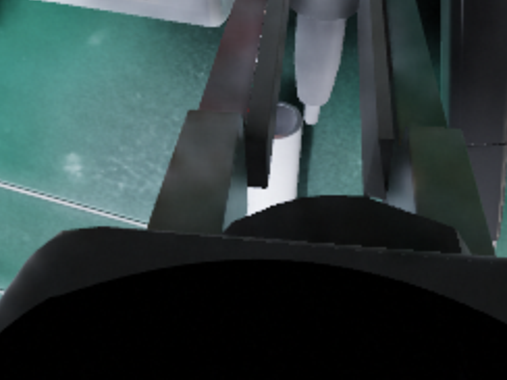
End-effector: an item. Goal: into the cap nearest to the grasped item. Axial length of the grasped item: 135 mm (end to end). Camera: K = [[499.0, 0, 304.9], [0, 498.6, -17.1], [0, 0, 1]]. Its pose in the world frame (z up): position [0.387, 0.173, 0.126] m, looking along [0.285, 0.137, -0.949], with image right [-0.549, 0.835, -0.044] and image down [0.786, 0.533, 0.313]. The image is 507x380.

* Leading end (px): (310, 123)
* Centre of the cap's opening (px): (274, 118)
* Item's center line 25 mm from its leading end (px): (319, 32)
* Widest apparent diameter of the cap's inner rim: 43 px
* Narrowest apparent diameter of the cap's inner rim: 30 px
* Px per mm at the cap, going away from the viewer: 2.7
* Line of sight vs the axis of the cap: 48 degrees
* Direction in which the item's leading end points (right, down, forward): [-0.07, 0.89, 0.45]
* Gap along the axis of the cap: 8 mm
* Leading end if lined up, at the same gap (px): (275, 93)
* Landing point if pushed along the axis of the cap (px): (308, 149)
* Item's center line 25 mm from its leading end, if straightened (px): (317, 33)
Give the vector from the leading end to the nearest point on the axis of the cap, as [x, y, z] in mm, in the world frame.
[3.4, -8.8, -9.5]
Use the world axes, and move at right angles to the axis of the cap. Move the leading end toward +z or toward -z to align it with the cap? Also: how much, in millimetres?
-z, 10 mm
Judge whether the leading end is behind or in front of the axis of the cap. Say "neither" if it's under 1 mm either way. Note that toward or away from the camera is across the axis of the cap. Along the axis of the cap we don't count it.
In front
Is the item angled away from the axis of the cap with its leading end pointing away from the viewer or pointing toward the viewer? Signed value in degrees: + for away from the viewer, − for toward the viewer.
-1
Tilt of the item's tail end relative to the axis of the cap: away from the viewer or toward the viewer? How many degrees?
Away, 1 degree
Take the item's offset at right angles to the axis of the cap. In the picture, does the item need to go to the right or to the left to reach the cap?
It needs to go to the left.
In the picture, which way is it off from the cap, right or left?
right
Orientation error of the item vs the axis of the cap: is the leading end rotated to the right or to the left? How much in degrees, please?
Left, 1 degree
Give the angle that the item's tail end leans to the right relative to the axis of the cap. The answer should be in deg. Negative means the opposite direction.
1
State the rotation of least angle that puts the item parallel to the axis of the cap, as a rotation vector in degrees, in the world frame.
[0, 1, 1]
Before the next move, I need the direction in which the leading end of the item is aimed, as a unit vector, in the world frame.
[0.87, 0.47, -0.14]
